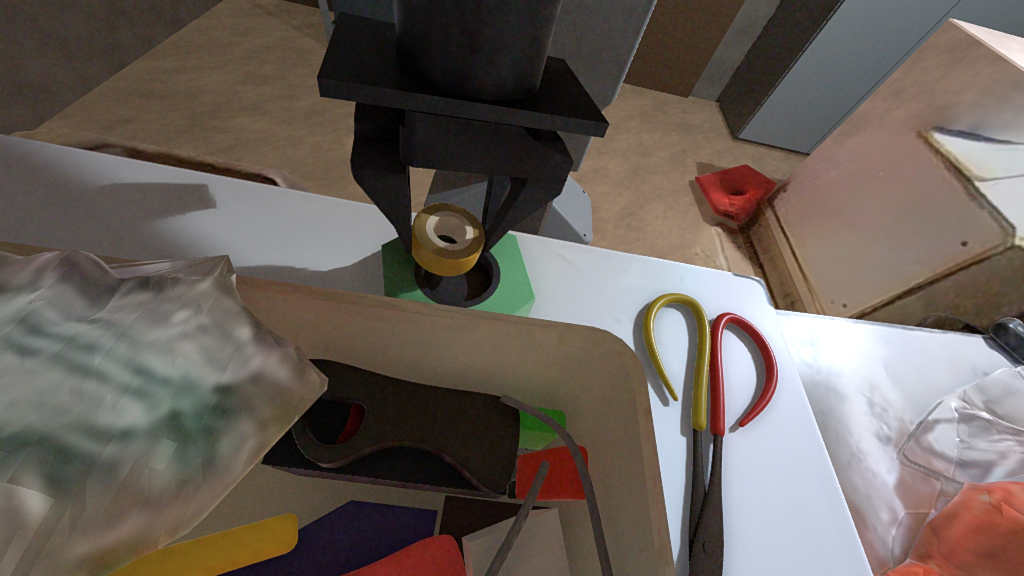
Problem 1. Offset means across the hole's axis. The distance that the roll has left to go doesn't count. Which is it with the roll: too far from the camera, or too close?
Too far from the camera, 13.4 mm.

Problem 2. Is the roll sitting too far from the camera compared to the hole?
Yes

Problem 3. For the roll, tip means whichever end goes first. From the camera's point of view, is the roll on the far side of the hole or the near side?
The far side

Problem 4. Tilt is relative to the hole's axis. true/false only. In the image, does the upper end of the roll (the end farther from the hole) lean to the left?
false

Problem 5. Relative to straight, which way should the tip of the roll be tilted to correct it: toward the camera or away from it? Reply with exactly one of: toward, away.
toward

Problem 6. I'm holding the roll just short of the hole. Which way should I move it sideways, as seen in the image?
Right.
